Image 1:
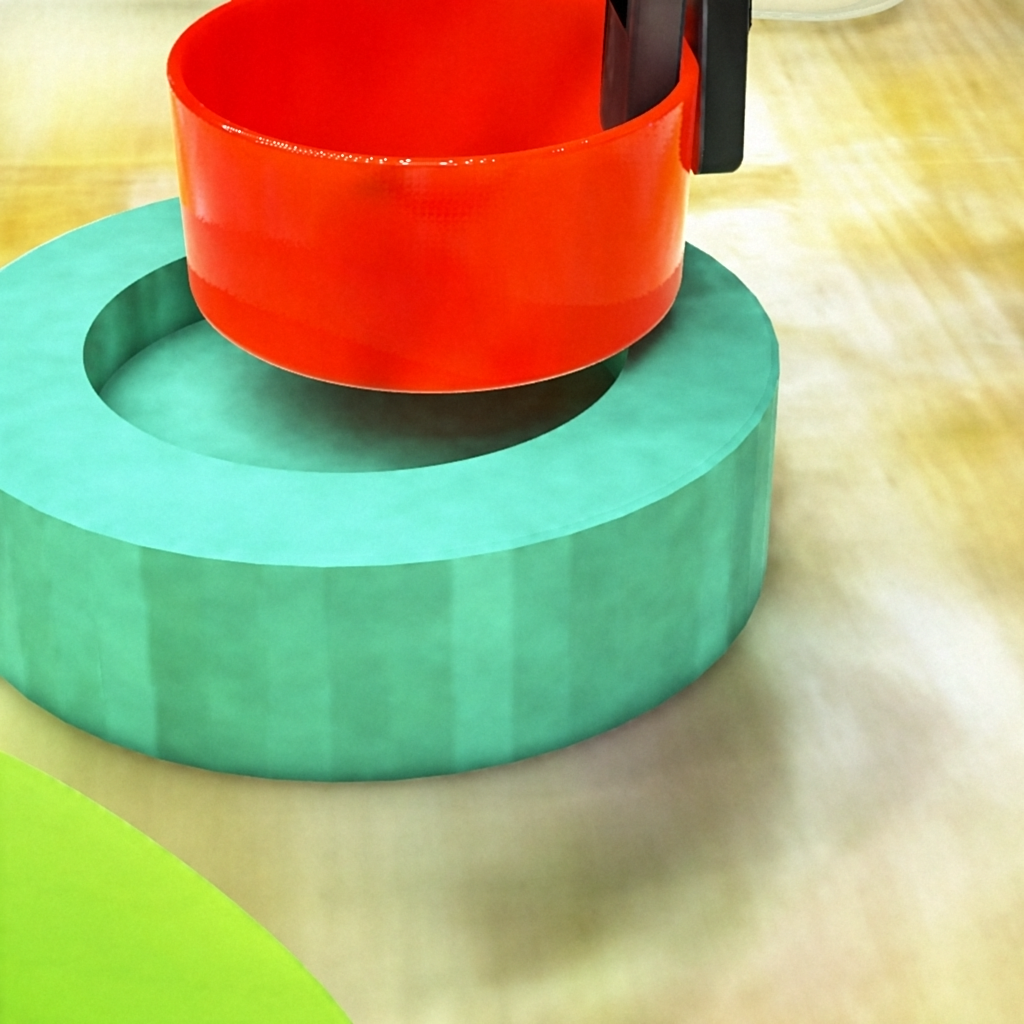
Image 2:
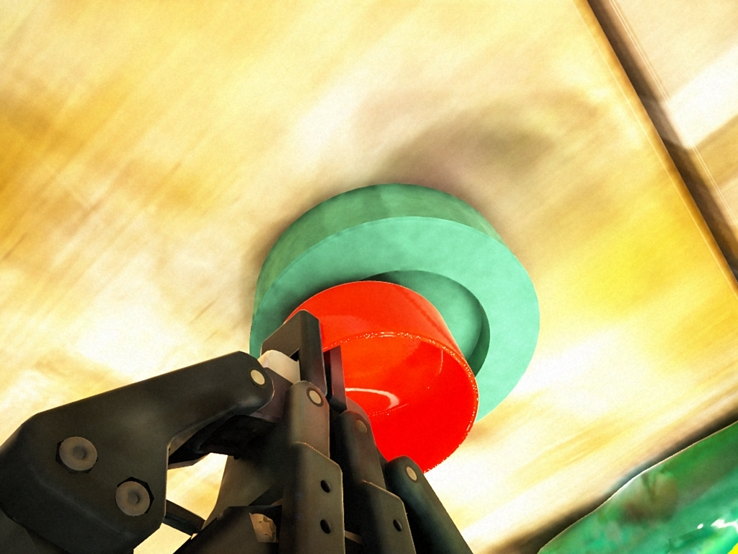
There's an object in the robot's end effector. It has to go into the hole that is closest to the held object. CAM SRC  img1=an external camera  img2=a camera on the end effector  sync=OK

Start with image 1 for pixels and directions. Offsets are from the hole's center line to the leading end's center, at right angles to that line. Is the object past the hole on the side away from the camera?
Yes

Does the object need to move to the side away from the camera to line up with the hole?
No

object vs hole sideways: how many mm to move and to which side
11.6 mm, left
